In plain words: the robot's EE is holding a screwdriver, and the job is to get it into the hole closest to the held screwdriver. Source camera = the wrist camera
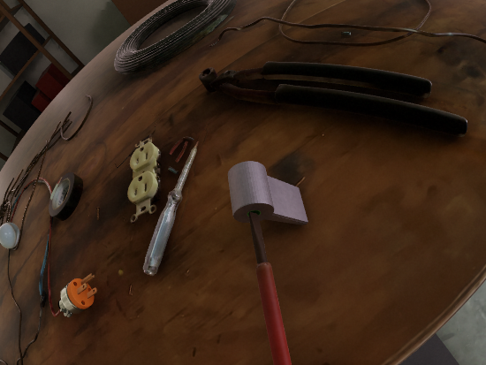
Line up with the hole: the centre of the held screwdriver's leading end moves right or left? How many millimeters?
0 mm
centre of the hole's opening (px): [253, 213]
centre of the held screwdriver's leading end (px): [253, 213]
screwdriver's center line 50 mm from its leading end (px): [269, 299]
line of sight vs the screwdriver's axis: 63 deg
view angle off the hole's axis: 63 deg
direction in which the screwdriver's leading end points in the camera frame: [-0.19, -0.87, 0.45]
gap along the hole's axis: 1 mm
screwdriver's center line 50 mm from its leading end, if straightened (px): [269, 299]
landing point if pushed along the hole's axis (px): [252, 211]
